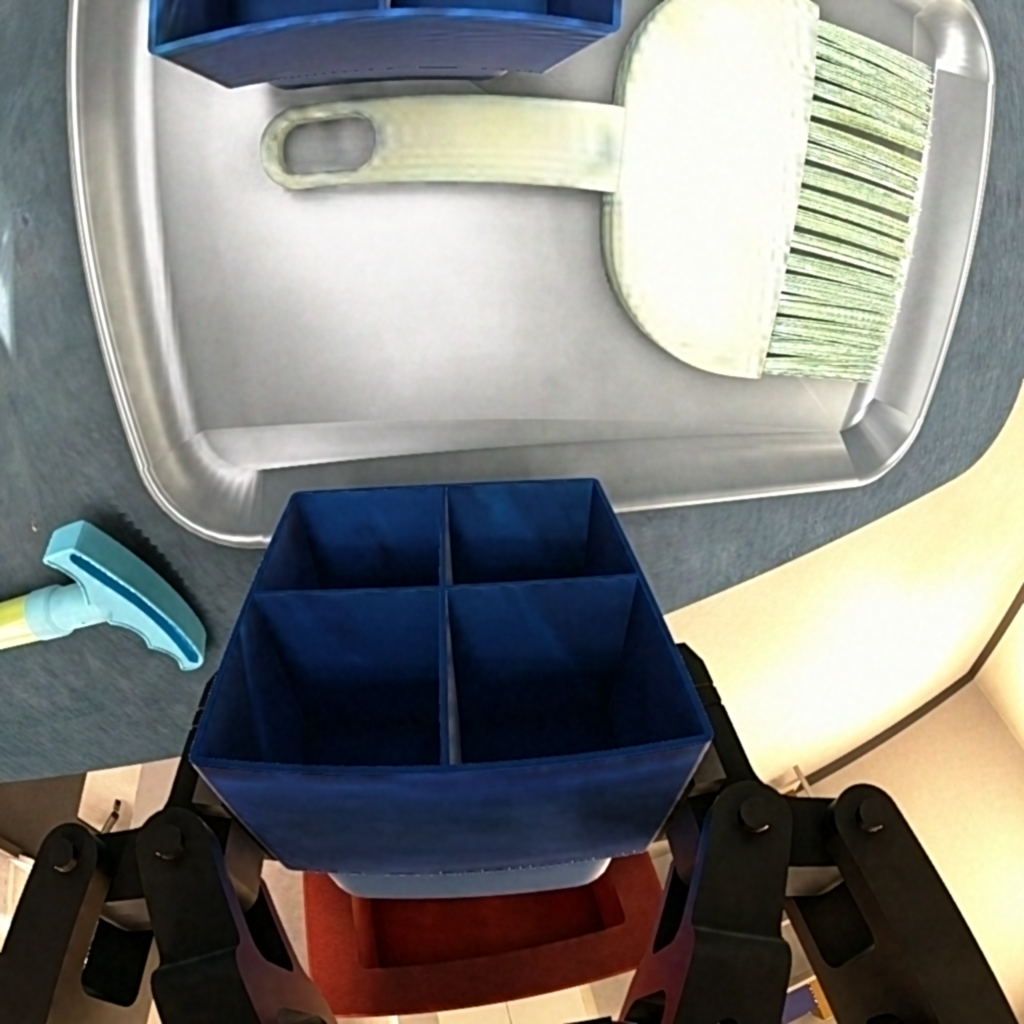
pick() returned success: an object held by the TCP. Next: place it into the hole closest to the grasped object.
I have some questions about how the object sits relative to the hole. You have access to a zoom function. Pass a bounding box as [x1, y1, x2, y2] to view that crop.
[190, 484, 730, 1024]
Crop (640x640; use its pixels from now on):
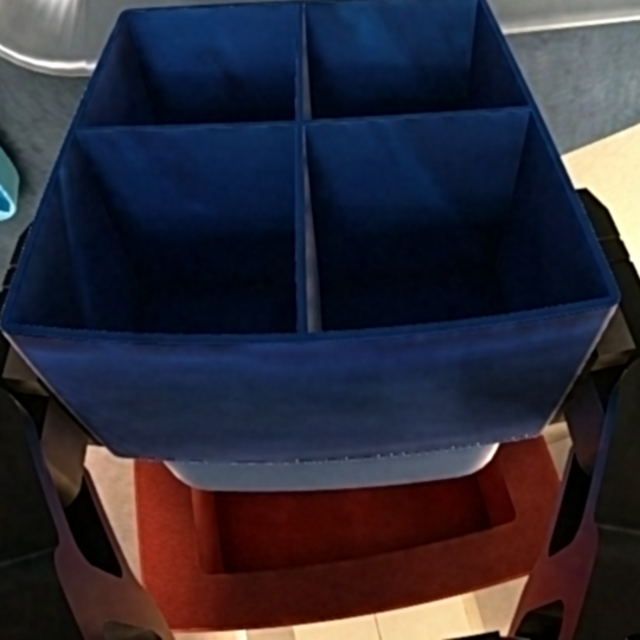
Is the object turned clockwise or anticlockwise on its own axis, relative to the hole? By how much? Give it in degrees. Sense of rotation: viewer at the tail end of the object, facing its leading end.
6 degrees clockwise
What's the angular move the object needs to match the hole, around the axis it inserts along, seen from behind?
6 degrees counterclockwise
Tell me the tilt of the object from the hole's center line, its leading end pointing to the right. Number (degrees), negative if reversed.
0
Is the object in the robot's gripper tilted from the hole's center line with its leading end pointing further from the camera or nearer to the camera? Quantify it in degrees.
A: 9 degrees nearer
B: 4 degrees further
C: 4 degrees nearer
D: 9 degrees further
C
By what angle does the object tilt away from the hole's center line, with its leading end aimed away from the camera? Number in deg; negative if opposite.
-4
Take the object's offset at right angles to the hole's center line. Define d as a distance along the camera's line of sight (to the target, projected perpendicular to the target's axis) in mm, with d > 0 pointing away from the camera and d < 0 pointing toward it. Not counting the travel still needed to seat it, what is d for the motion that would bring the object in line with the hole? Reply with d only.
-9
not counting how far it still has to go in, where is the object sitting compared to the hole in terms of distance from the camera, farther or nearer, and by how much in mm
farther, 9 mm
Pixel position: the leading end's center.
(324,346)
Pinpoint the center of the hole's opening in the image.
(332,419)
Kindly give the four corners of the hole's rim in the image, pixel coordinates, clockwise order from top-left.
(180,312), (437,277), (518,520), (201,575)
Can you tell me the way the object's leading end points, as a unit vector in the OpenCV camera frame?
[-0.01, 0.84, 0.54]
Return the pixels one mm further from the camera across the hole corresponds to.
4.1
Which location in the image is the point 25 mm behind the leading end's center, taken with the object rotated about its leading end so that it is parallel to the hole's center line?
(317,284)
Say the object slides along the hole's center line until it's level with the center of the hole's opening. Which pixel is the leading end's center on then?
(329,385)
